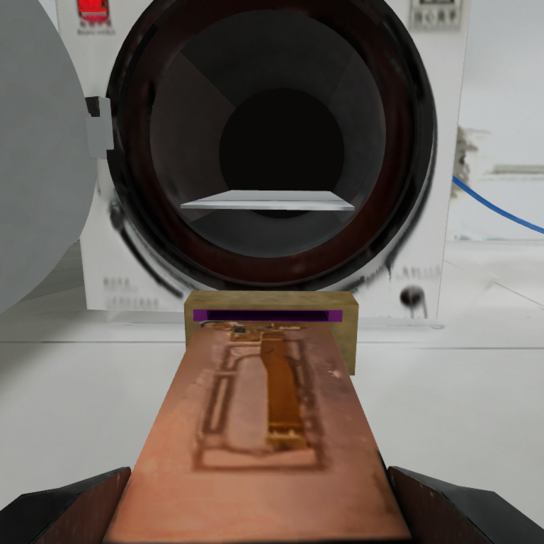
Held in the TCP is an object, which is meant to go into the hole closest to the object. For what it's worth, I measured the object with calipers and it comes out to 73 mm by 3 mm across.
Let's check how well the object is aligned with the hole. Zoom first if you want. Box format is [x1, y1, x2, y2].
[70, 210, 380, 520]
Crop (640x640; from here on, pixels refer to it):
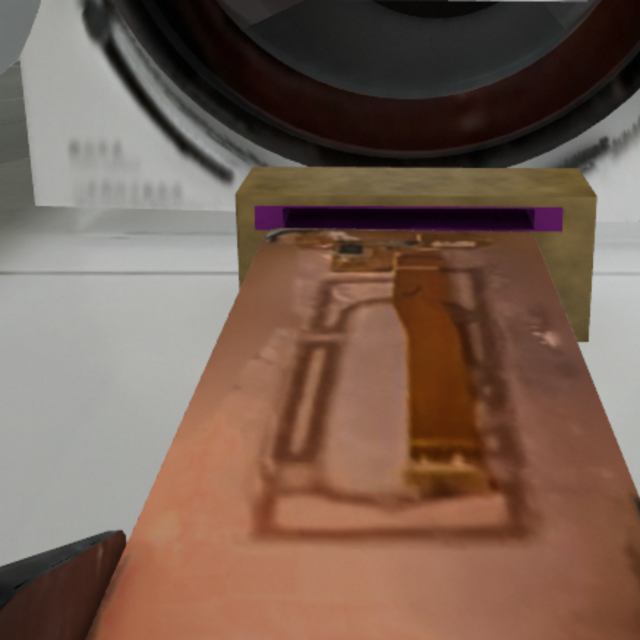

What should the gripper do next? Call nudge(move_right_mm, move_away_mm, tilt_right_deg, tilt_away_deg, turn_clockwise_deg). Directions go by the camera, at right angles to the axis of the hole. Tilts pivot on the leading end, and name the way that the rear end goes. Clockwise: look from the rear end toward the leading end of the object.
nudge(2.3, 4.4, 0, 0, -1)

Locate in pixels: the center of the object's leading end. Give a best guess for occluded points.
(400, 234)

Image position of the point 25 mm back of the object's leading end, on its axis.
(400, 271)

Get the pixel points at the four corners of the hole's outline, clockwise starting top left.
(282, 207), (534, 209), (534, 229), (283, 228)

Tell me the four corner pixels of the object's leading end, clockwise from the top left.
(274, 227), (525, 231), (525, 242), (274, 237)

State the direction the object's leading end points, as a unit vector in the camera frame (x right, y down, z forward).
[-0.01, -0.24, 0.97]

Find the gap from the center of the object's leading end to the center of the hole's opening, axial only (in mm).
25.3

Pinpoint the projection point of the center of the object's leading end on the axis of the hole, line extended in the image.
(408, 249)

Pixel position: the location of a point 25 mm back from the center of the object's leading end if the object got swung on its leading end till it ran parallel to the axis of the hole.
(399, 271)

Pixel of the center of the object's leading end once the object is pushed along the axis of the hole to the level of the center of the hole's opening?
(401, 204)
